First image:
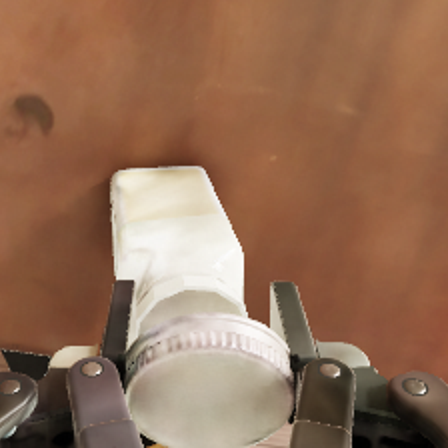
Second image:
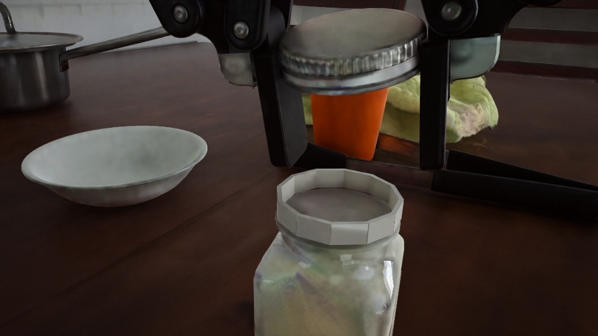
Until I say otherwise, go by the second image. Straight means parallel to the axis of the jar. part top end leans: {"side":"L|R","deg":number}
{"side":"L","deg":8}
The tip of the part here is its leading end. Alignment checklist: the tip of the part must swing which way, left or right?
left
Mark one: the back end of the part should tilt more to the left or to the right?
right
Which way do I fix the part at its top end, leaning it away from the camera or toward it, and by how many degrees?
Away from the camera, 14°
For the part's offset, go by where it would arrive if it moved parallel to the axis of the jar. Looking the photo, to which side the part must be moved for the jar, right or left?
Left
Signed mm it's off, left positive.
-1 mm
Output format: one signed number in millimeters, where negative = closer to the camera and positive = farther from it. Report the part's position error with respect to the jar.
15
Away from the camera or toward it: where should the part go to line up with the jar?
Toward it
